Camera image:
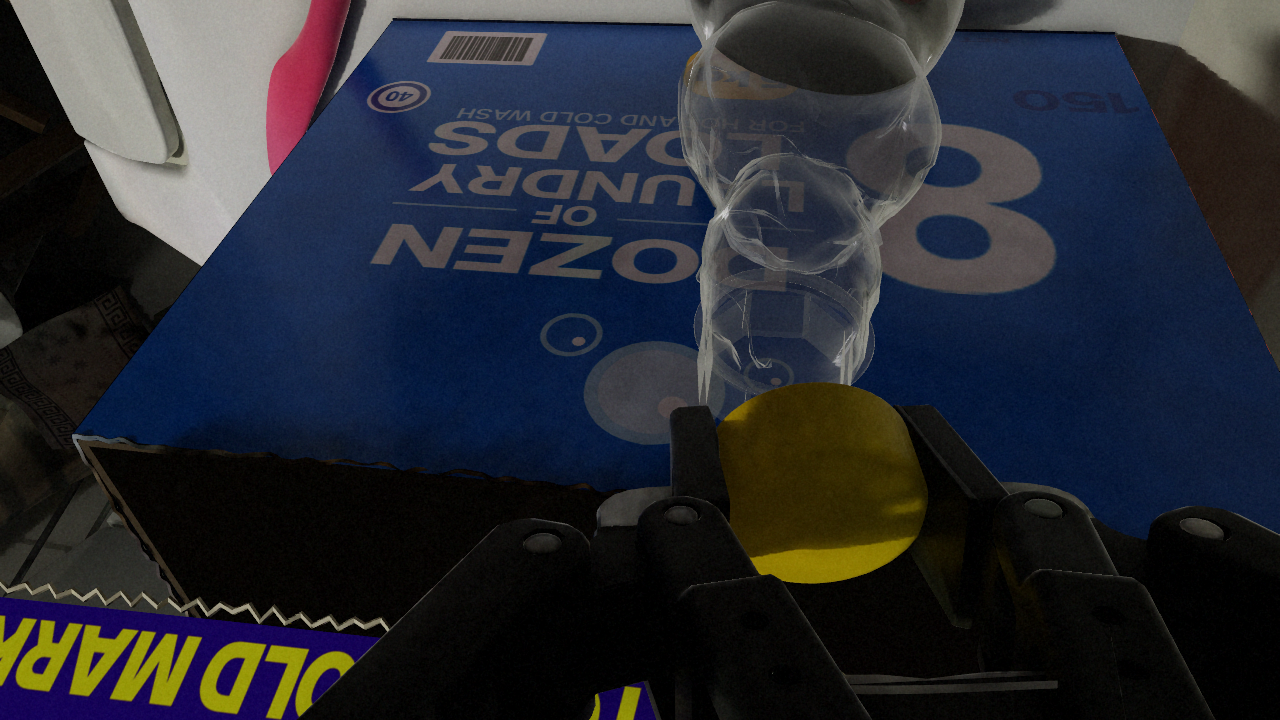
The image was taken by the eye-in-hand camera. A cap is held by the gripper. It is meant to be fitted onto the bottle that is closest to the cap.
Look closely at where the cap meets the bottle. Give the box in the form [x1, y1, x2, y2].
[580, 240, 1010, 670]
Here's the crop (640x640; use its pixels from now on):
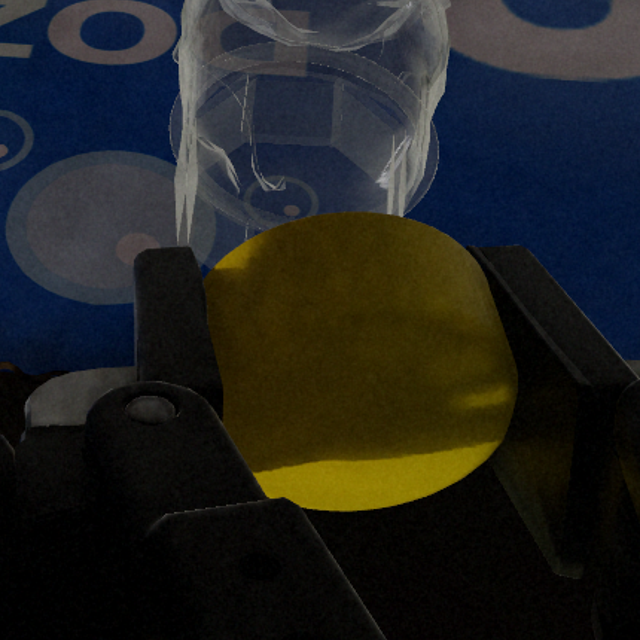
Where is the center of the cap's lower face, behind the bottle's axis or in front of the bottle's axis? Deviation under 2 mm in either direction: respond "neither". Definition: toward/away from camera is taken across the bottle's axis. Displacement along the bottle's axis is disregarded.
neither
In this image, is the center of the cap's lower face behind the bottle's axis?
No
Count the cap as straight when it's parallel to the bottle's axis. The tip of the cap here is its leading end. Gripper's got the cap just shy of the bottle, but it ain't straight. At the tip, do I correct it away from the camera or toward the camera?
Toward
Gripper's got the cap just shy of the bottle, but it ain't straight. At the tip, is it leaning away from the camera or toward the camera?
Away
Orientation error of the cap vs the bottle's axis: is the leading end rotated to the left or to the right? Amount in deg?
Left, 11 degrees
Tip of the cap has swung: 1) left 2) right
1
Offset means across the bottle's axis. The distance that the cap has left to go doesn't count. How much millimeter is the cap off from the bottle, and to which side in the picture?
6.9 mm to the right
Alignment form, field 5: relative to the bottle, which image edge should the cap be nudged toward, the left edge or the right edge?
Left edge
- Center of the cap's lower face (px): [337, 319]
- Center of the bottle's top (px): [287, 220]
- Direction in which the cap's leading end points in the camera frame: [-0.03, -0.65, 0.76]
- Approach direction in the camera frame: [0.16, -0.69, 0.71]
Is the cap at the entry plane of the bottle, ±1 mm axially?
No
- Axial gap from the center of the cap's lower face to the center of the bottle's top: 16.8 mm
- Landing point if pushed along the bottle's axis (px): [343, 218]
